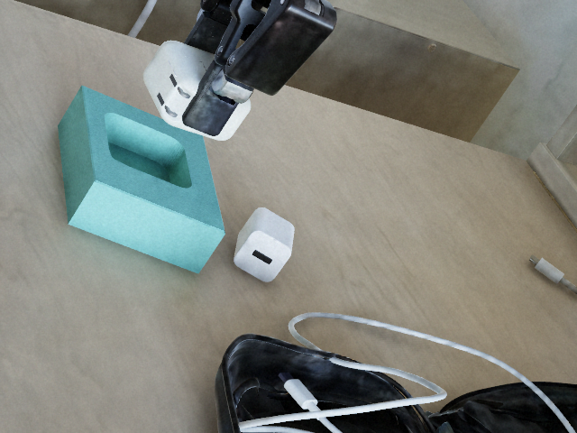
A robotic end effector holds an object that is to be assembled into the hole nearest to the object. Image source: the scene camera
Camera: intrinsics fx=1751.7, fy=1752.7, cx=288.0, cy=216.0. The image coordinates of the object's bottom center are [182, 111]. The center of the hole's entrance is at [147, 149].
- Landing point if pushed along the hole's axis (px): [157, 150]
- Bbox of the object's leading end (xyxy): [139, 78, 225, 145]
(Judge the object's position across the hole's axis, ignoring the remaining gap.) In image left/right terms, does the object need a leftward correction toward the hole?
Yes
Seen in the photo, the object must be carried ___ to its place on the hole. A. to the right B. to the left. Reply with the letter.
B
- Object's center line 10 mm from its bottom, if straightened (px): [191, 96]
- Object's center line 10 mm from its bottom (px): [192, 97]
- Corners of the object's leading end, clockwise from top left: [139, 78], [200, 98], [225, 145], [163, 125]
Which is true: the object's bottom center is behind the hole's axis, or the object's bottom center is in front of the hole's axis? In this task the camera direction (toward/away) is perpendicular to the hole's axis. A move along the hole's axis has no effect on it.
Behind
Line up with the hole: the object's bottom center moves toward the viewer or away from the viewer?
Toward
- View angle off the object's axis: 66°
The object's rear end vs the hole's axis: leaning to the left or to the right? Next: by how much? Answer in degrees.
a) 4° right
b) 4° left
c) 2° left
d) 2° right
d
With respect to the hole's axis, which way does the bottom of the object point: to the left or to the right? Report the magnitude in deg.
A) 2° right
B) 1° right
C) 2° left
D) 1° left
C
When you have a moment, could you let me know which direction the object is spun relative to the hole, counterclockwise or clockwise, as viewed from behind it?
Counterclockwise
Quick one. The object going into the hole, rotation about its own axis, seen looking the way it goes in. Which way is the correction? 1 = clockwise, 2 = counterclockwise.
1
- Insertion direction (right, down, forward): [-0.51, 0.75, 0.43]
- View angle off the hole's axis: 64°
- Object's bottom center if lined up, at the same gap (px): [172, 110]
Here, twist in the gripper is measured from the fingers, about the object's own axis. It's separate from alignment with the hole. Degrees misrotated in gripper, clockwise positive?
-14°
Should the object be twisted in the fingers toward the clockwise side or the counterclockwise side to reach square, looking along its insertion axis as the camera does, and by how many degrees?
the clockwise side, 14 degrees
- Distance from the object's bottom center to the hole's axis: 7 mm
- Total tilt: 2°
